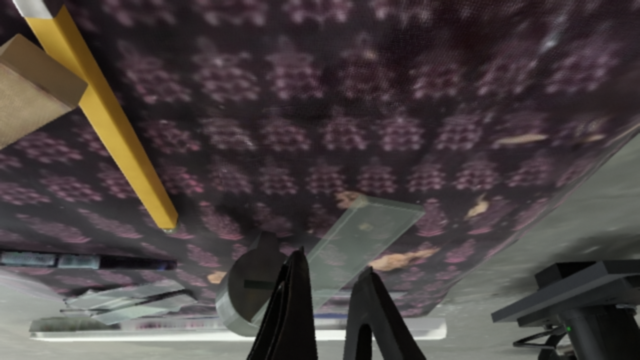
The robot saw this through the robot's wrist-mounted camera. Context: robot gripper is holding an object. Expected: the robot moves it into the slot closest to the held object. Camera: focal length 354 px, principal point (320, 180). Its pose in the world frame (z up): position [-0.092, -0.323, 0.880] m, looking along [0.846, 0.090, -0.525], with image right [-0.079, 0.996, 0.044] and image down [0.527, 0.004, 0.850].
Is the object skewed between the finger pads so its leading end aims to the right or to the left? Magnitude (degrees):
0°
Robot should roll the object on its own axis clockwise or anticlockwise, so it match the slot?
clockwise
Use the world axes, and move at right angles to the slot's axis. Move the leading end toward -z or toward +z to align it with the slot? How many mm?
24 mm -z
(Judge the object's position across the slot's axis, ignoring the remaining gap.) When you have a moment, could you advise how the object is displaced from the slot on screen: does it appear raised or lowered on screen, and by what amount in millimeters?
Lowered, 24 mm
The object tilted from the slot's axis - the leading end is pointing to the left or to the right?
Left
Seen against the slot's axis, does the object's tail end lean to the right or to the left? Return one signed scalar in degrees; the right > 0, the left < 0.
2
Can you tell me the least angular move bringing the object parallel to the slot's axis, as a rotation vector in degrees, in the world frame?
[4, 10, 2]
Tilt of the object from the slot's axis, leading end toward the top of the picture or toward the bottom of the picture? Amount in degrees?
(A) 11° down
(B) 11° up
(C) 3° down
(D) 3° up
A
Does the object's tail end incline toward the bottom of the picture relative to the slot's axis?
No
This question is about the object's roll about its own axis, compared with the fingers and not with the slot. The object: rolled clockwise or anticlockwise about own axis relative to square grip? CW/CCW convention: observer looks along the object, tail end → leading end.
Anticlockwise
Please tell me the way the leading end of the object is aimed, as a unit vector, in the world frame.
[0.90, -0.39, 0.18]
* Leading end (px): (276, 322)
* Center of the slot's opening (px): (267, 285)
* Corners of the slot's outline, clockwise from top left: (244, 279), (290, 283), (290, 291), (243, 288)
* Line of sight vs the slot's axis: 23°
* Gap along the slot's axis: 18 mm
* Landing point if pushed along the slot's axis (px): (265, 328)
